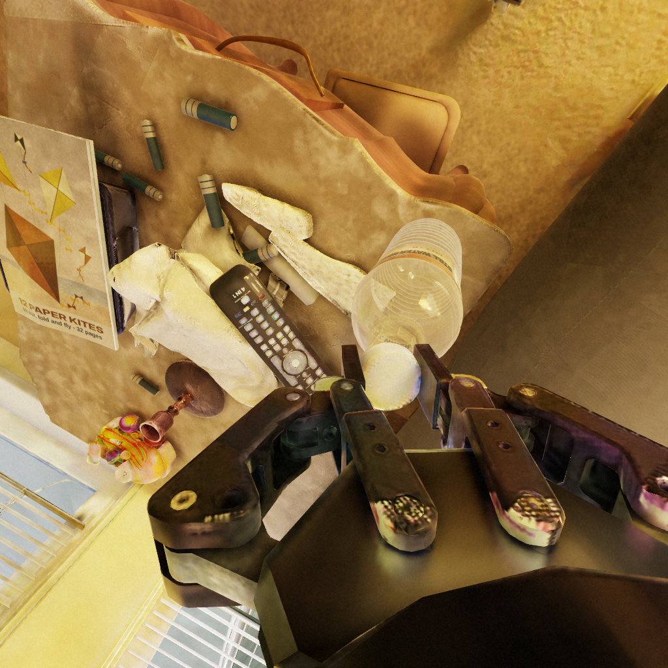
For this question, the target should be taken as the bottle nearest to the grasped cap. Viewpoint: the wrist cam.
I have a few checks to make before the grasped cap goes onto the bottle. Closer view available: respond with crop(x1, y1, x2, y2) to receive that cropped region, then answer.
crop(340, 290, 470, 420)
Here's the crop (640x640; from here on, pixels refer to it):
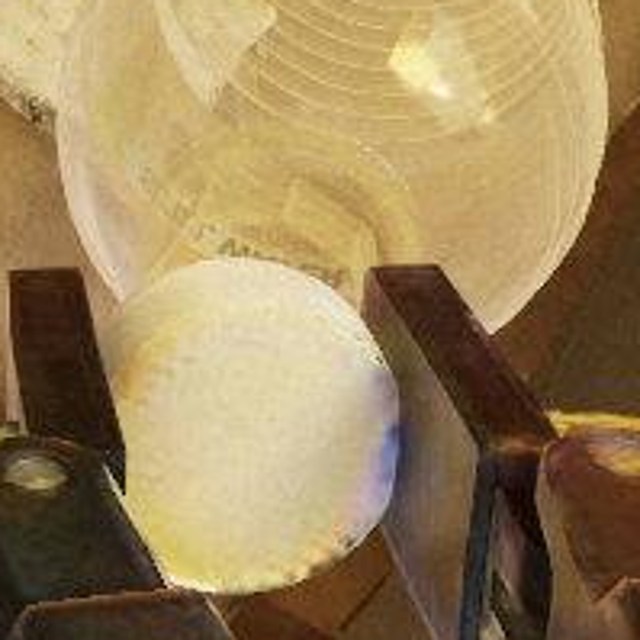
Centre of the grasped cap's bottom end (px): (226, 404)
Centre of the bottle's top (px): (259, 310)
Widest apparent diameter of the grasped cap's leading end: 317 px
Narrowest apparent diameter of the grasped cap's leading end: 282 px
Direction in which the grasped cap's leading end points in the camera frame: [-0.04, -0.34, 0.94]
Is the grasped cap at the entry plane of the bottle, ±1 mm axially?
No
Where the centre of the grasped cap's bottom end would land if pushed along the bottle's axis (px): (257, 311)
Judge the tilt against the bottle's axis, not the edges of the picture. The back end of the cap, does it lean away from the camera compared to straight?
No
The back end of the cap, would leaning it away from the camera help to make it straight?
Yes
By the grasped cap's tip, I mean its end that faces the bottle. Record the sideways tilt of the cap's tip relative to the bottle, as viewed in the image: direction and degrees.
Left, 17°
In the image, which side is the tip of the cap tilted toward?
Left
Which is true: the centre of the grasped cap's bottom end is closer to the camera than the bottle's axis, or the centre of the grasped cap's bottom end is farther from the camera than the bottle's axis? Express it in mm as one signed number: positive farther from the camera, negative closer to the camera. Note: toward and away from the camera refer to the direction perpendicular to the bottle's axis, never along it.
0.2
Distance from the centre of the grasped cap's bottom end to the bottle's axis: 0.2 mm
